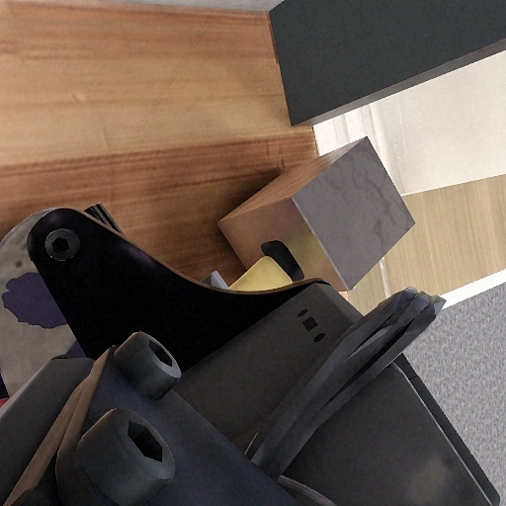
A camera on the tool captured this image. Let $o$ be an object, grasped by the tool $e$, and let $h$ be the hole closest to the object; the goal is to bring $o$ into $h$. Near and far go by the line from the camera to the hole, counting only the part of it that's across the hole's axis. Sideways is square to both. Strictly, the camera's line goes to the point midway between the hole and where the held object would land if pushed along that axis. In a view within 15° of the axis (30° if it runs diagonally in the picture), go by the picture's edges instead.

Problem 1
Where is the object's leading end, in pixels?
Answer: (277, 271)
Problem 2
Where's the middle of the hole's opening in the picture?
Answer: (282, 261)
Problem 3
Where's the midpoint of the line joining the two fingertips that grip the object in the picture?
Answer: (206, 336)
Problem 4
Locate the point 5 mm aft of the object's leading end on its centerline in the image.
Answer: (267, 280)
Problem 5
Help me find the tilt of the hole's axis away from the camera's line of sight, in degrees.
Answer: 58 deg
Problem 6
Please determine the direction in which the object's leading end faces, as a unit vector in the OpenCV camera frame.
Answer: [0.67, -0.56, 0.48]
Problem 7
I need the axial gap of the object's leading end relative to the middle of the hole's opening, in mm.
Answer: 4 mm
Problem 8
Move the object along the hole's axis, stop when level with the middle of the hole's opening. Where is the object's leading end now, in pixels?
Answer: (284, 265)
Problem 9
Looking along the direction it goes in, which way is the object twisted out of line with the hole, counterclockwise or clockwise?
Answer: It's twisted 20° counterclockwise out of line.
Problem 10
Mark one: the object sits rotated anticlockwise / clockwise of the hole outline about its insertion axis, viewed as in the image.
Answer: anticlockwise
